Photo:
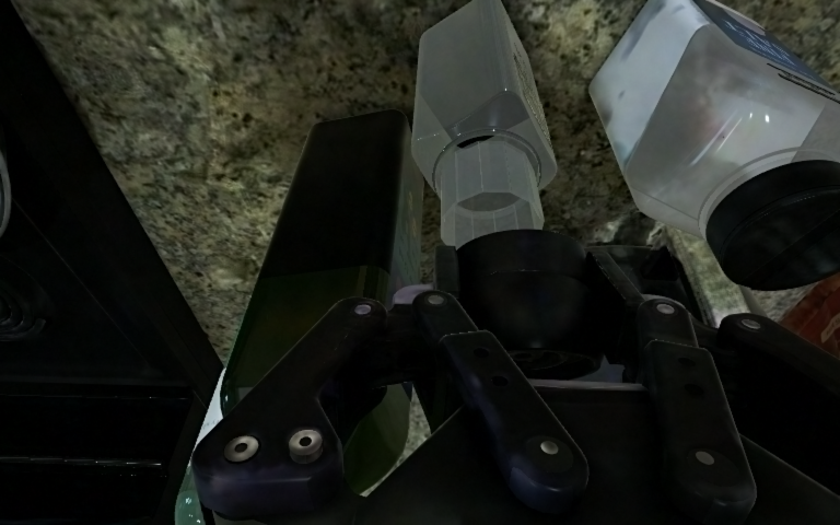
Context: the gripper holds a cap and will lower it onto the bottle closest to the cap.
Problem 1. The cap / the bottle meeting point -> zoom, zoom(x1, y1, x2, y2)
zoom(280, 120, 640, 480)
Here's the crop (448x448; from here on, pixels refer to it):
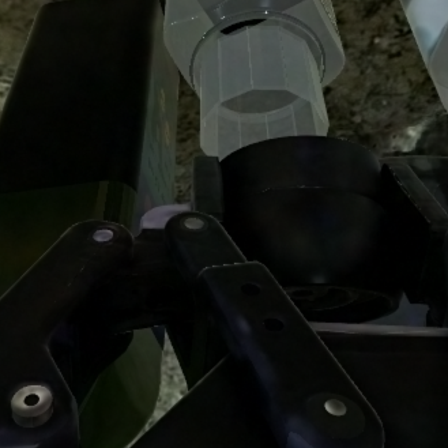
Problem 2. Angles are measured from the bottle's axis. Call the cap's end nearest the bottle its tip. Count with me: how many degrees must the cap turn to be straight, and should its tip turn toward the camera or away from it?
16.5 degrees, away from the camera.
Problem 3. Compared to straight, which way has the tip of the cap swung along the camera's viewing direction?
Toward the camera
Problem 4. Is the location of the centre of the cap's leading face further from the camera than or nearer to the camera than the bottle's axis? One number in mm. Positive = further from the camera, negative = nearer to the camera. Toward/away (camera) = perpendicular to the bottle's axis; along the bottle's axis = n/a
-3.9
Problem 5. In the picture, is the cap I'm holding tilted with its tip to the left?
No
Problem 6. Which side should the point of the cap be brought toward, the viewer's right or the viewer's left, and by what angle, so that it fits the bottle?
The viewer's left, 2.7°
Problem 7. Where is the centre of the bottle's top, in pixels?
(263,135)
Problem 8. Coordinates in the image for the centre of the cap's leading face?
(294,175)
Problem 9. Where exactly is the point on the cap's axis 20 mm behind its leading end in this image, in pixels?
(298,240)
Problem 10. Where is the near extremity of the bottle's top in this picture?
(256,85)
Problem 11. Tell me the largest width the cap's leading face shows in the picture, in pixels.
167
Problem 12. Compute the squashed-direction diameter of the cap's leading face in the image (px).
72
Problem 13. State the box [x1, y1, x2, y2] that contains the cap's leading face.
[212, 134, 379, 207]
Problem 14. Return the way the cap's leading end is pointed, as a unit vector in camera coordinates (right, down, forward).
[0.02, -0.90, 0.44]
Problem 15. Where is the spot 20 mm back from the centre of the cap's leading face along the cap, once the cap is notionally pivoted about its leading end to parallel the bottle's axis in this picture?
(301,230)
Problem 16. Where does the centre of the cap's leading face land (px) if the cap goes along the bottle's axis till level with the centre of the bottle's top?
(287,123)
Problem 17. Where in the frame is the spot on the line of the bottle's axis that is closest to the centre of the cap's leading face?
(268,187)
